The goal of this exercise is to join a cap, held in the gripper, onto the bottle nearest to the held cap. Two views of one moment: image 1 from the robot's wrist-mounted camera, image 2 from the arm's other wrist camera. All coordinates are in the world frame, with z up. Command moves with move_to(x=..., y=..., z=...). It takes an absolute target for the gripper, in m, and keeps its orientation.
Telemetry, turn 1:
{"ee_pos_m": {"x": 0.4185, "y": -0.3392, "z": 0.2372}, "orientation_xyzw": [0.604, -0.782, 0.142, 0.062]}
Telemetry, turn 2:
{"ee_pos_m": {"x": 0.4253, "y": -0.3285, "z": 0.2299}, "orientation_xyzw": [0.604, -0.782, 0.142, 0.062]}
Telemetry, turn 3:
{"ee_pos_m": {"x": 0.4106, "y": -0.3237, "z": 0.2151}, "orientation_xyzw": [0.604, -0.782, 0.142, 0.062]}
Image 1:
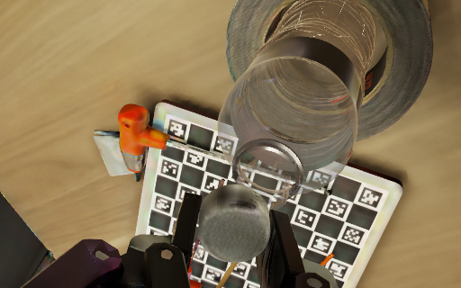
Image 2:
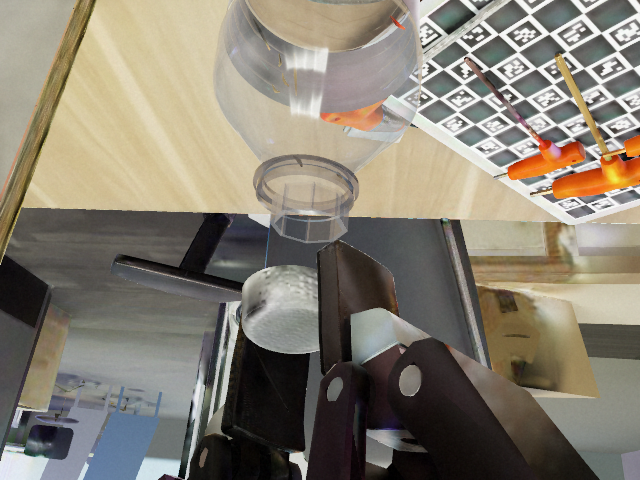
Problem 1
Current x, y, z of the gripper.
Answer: {"x": 0.4106, "y": -0.3237, "z": 0.2151}

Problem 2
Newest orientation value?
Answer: [0.604, -0.782, 0.142, 0.062]

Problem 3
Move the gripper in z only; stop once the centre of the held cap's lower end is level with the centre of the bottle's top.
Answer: move_to(x=0.4106, y=-0.3237, z=0.1972)
